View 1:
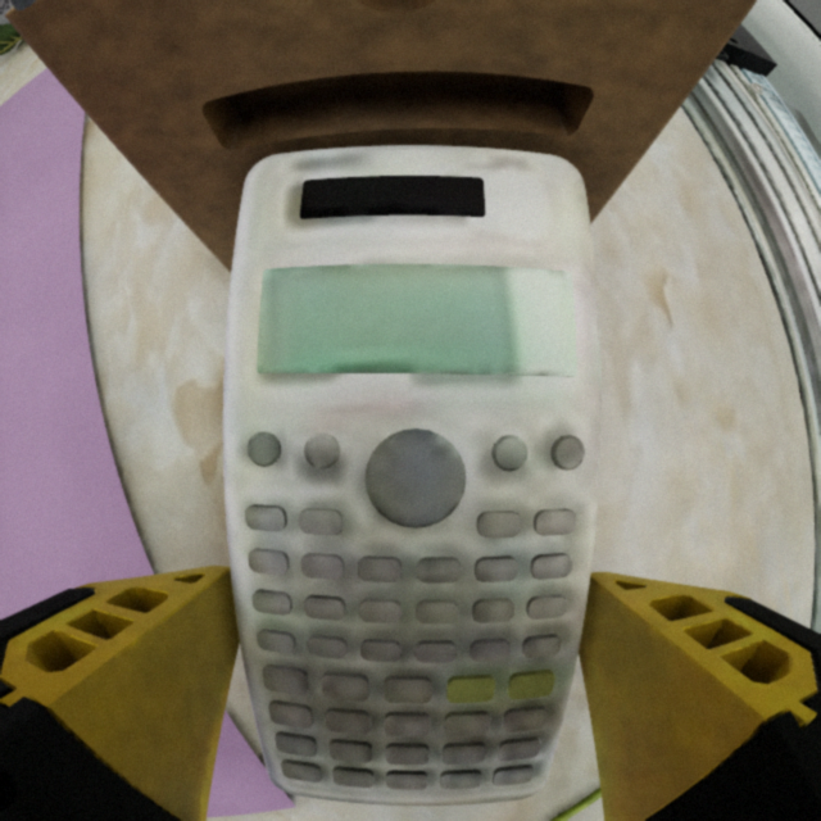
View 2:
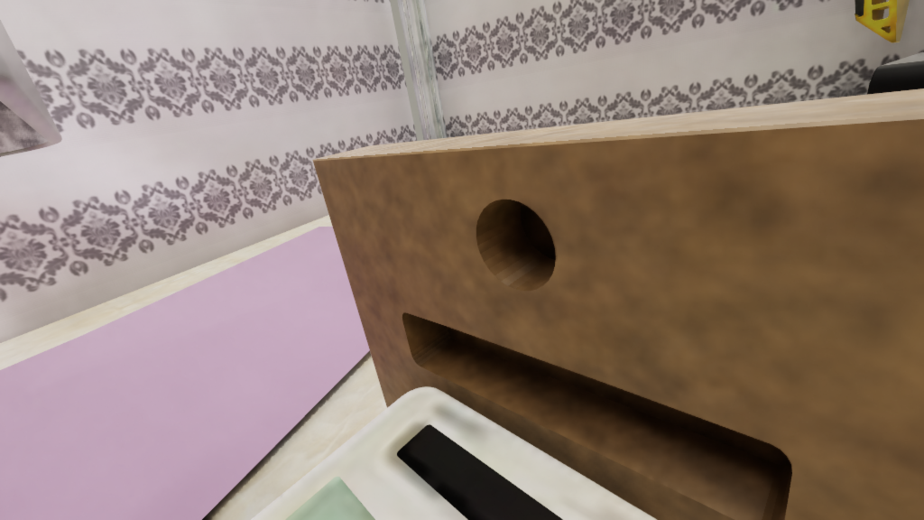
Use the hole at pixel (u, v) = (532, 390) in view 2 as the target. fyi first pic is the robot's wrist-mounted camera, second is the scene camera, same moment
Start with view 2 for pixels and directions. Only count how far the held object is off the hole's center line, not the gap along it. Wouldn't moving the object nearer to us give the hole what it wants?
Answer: Yes

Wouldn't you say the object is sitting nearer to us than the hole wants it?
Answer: No

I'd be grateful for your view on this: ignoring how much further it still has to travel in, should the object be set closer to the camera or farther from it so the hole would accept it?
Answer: closer

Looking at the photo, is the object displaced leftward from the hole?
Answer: No

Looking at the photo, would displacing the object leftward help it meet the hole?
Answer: Yes

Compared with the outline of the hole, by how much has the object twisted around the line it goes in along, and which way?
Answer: Anticlockwise, 2°.

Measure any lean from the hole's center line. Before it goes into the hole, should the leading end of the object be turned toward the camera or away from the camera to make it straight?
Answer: away

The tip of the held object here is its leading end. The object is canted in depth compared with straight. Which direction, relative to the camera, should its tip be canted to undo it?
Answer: Away from the camera
